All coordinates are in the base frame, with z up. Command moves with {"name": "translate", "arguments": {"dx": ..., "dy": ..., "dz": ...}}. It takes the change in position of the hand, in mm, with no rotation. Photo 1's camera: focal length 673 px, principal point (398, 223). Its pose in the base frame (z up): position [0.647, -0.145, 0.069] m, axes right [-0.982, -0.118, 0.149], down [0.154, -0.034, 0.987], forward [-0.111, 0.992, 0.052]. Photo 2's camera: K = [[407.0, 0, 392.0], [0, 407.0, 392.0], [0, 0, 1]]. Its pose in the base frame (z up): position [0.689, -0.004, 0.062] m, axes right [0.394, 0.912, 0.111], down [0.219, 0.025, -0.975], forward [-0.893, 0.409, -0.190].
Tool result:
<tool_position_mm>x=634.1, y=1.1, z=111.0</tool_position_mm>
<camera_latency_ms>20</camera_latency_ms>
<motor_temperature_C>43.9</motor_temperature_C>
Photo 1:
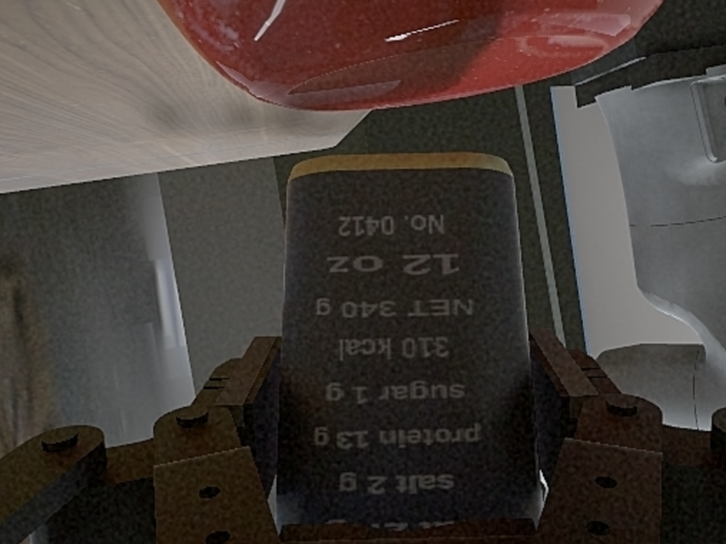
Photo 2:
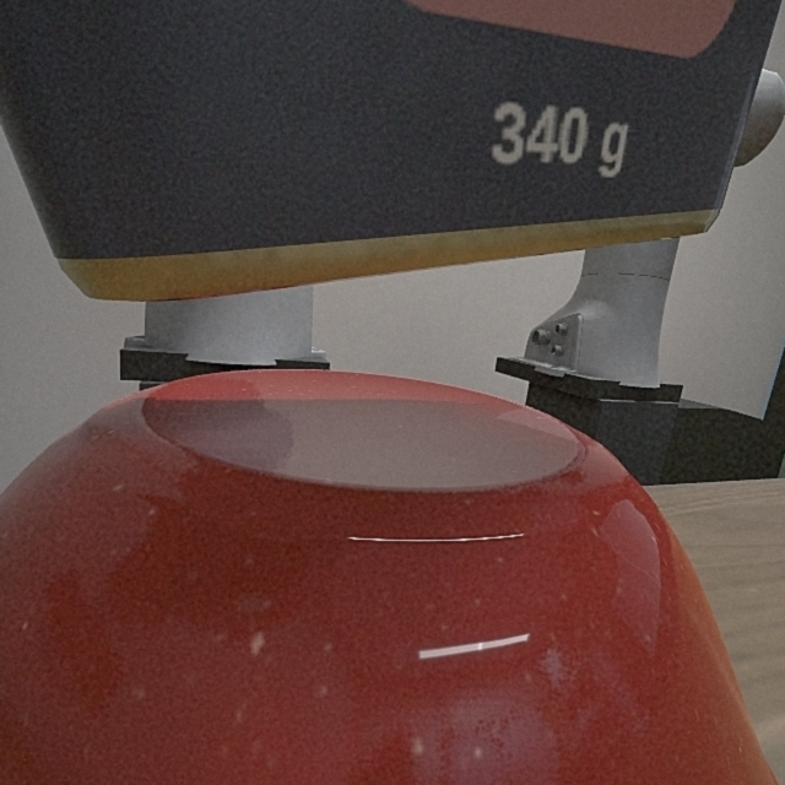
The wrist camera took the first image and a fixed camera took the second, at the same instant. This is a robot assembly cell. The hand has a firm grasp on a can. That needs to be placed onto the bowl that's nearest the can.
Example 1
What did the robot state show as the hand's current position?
x=634.1, y=1.1, z=111.0

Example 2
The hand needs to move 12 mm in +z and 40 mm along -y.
{"name": "translate", "arguments": {"dx": 0.0, "dy": -40.0, "dz": 12.0}}

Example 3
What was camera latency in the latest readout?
20 ms
